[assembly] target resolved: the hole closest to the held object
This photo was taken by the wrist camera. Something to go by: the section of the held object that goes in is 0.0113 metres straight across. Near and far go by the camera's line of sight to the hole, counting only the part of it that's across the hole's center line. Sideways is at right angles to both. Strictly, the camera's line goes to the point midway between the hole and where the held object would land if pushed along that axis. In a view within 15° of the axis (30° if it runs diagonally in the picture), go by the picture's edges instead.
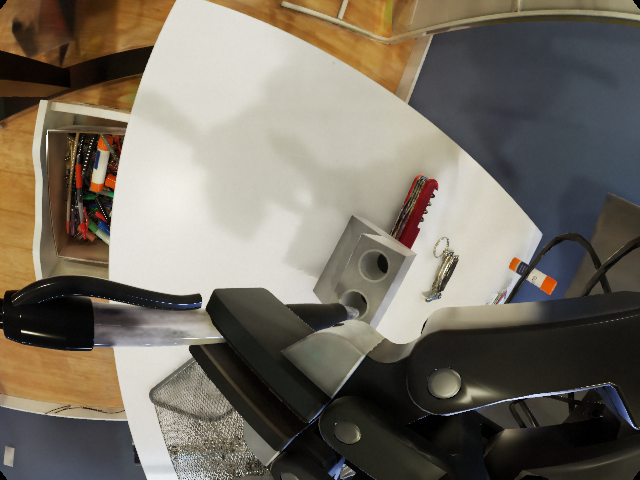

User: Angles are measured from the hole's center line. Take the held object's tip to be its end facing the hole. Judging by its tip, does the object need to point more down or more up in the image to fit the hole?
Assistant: up
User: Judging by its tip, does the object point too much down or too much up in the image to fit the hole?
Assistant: down
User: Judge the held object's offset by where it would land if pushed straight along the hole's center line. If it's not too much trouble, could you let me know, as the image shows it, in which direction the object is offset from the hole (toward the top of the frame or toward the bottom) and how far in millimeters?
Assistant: Toward the bottom of the frame, 4 mm
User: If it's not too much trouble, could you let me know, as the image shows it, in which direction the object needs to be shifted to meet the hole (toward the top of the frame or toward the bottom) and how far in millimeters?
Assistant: Toward the top of the frame, 4 mm
